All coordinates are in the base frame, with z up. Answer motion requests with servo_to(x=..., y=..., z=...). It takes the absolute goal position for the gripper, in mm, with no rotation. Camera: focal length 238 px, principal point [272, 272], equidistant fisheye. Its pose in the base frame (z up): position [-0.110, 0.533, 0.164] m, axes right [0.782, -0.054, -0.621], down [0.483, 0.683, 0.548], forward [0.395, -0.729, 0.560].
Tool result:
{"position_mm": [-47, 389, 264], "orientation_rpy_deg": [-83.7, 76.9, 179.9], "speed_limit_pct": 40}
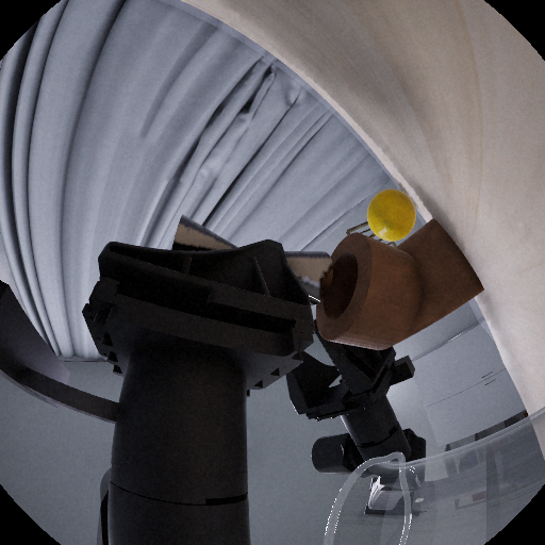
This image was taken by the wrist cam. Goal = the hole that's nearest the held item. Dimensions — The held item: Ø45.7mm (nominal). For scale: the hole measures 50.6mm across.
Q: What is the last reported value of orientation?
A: [-83.7, 76.9, 179.9]
